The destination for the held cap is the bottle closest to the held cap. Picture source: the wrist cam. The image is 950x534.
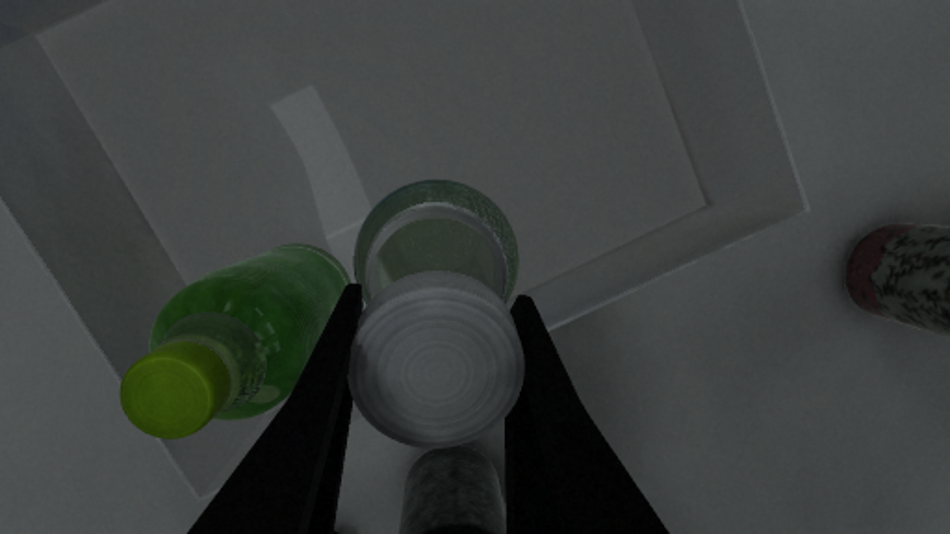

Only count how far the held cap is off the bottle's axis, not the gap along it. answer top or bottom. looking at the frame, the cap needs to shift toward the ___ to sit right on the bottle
top
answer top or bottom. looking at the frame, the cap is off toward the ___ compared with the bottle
bottom
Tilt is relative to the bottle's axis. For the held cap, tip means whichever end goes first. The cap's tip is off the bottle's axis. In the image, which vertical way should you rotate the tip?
Down
